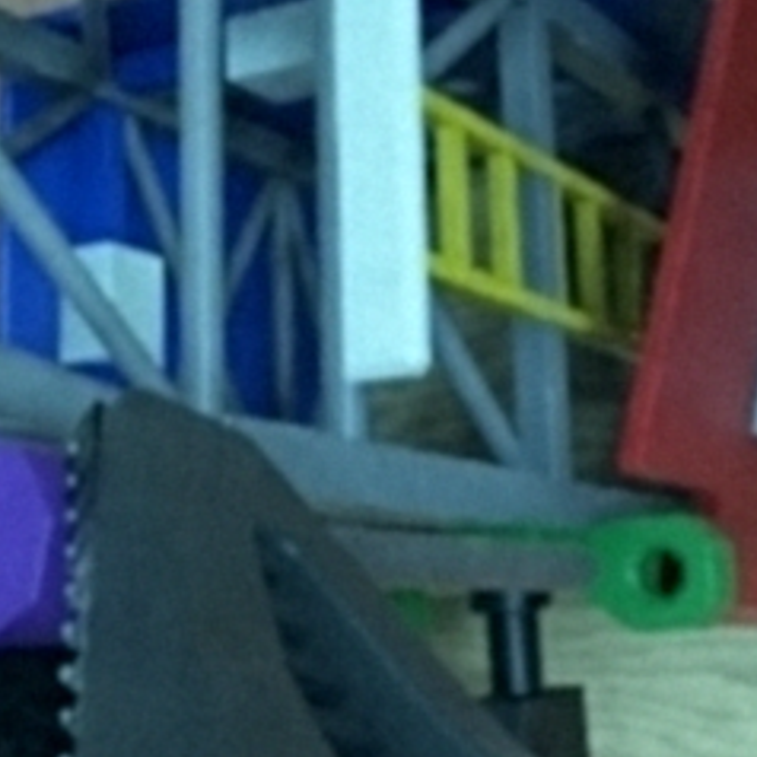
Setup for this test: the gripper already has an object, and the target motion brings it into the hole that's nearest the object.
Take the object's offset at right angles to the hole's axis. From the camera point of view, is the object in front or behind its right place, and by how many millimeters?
Behind, 4 mm
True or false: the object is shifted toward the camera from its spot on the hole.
False
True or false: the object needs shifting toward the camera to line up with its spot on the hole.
True
